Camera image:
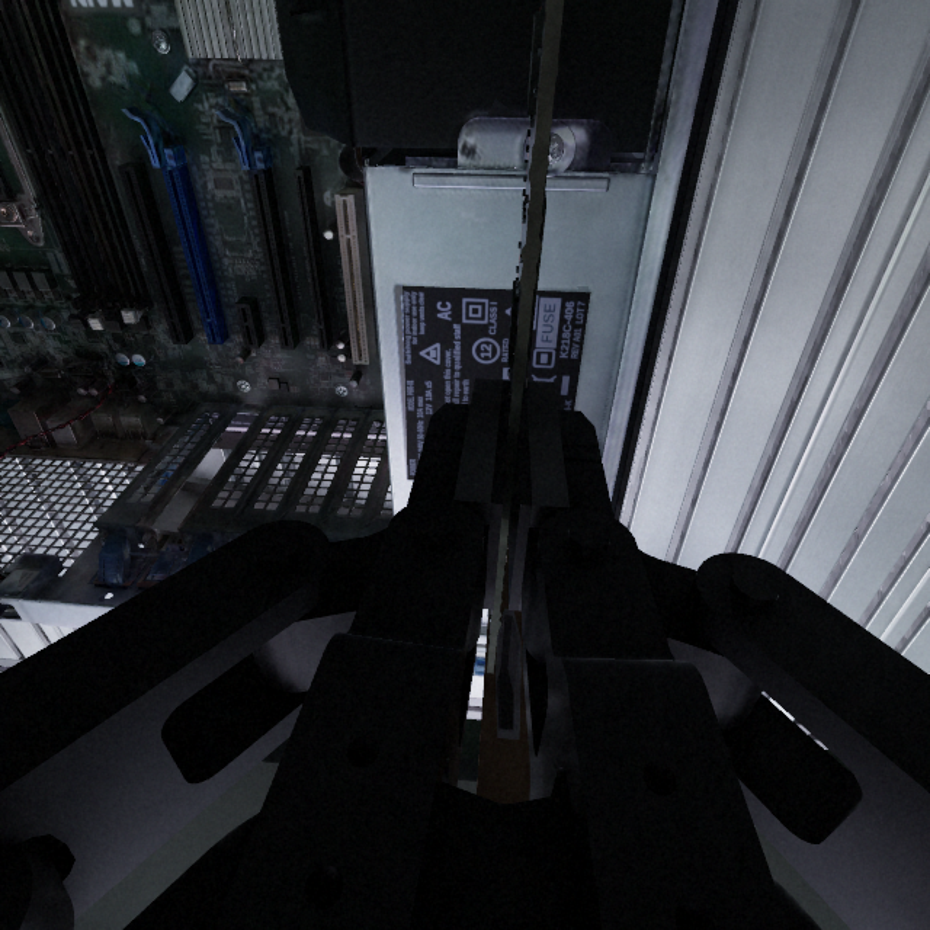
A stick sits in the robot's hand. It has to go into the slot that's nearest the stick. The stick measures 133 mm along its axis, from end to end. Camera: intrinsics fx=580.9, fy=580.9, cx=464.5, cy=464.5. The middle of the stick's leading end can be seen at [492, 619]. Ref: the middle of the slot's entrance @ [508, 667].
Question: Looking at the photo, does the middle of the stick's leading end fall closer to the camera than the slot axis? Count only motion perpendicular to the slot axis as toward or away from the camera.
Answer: No
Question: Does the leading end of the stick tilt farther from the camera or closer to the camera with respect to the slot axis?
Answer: Farther
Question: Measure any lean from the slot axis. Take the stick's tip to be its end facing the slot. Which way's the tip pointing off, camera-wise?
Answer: Away from the camera.
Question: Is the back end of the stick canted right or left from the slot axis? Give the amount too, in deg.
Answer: Right, 1.1°
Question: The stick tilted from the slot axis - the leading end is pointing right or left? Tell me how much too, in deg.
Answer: Left, 1.1°
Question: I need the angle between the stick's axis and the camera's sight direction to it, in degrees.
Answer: 33.3°
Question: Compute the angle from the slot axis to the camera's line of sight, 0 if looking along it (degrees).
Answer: 34.4°
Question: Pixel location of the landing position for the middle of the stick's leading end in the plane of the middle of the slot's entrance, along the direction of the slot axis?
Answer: [491, 633]
